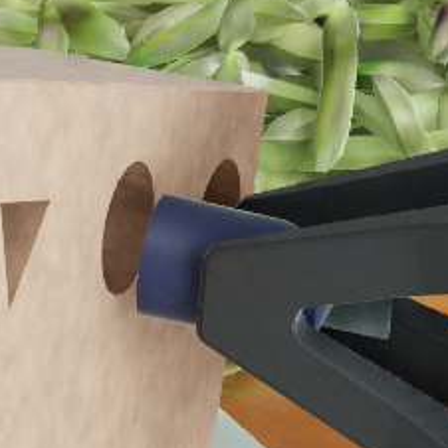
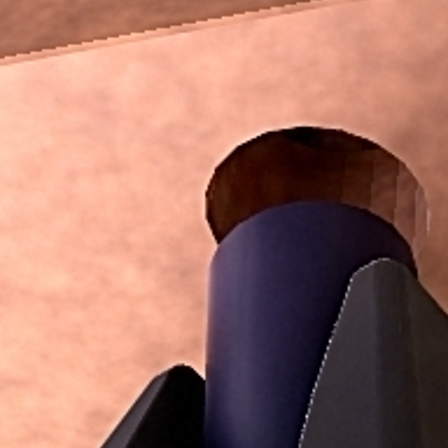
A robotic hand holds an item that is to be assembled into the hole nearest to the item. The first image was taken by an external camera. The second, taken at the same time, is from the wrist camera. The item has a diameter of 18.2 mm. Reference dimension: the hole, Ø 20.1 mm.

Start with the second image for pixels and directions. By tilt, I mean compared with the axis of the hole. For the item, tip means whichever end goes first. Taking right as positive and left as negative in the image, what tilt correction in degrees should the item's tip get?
8°
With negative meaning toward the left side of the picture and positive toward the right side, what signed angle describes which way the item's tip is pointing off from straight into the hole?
-8°
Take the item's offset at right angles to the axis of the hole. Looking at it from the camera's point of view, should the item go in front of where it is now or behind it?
front
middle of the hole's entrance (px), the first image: (128, 228)
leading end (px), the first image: (153, 254)
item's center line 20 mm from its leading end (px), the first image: (286, 282)
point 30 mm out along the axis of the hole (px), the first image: (321, 264)
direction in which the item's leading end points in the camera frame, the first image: [-0.98, -0.21, 0.06]
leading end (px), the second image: (312, 279)
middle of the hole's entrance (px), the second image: (316, 216)
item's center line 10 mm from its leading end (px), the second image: (317, 368)
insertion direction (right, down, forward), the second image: [0.09, -0.58, 0.81]
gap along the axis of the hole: 4.8 mm
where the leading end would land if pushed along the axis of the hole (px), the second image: (318, 242)
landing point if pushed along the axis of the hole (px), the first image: (123, 248)
